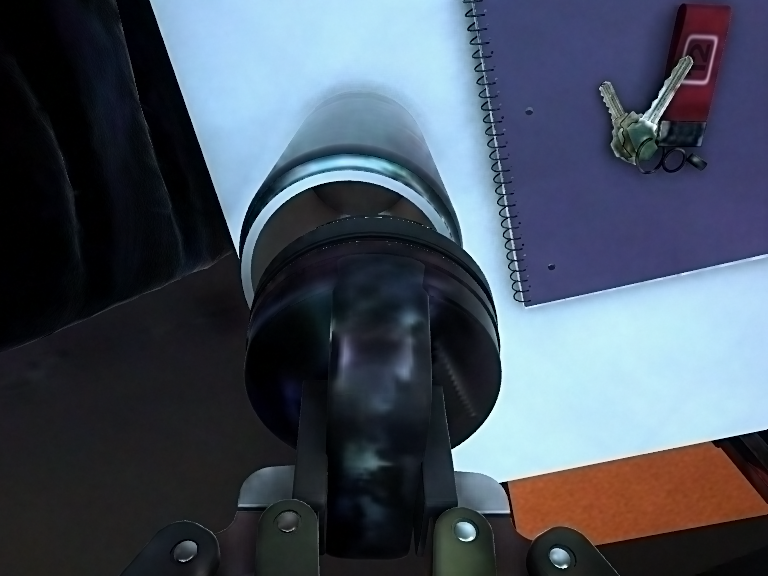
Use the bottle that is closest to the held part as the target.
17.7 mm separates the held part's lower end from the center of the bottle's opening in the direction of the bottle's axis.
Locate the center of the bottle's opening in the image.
[349, 277]

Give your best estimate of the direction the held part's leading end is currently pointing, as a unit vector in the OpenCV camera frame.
[-0.01, -0.59, 0.81]

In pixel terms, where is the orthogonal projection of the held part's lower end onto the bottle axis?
[348, 297]

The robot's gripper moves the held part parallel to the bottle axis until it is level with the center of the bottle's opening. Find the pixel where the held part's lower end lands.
[373, 285]

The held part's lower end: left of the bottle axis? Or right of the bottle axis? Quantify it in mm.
right, 8.6 mm

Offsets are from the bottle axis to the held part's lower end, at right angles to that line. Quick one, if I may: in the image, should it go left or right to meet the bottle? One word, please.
left

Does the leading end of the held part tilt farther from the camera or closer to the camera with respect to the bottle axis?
closer

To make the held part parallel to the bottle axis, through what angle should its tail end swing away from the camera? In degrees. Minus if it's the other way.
-13

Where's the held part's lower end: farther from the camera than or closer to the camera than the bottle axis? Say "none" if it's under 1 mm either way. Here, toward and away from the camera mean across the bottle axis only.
farther
